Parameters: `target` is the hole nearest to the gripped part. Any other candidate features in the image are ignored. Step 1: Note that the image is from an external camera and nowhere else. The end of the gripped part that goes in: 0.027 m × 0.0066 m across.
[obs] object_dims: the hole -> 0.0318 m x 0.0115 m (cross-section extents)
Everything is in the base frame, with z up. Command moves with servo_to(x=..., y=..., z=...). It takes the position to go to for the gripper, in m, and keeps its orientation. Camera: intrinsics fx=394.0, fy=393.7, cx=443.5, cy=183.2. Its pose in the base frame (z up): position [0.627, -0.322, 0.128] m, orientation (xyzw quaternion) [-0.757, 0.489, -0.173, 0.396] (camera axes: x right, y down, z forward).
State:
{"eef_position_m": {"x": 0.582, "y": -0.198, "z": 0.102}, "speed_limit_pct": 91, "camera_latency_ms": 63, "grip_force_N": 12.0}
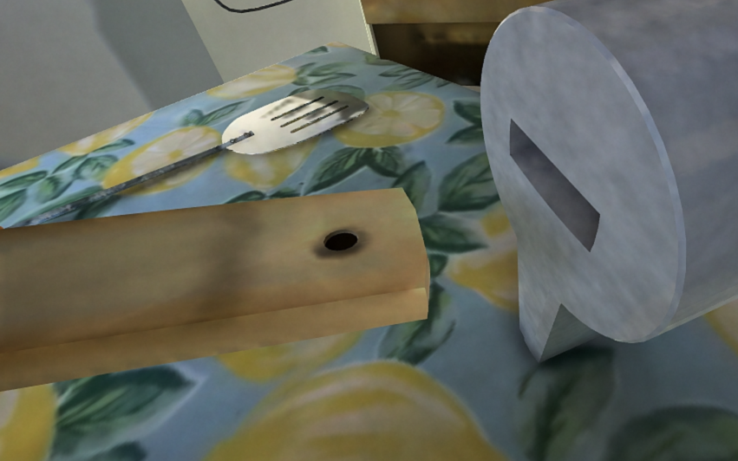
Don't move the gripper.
servo_to(x=0.582, y=-0.198, z=0.102)

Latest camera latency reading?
63 ms

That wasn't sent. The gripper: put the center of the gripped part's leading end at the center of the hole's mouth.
servo_to(x=0.609, y=-0.210, z=0.097)
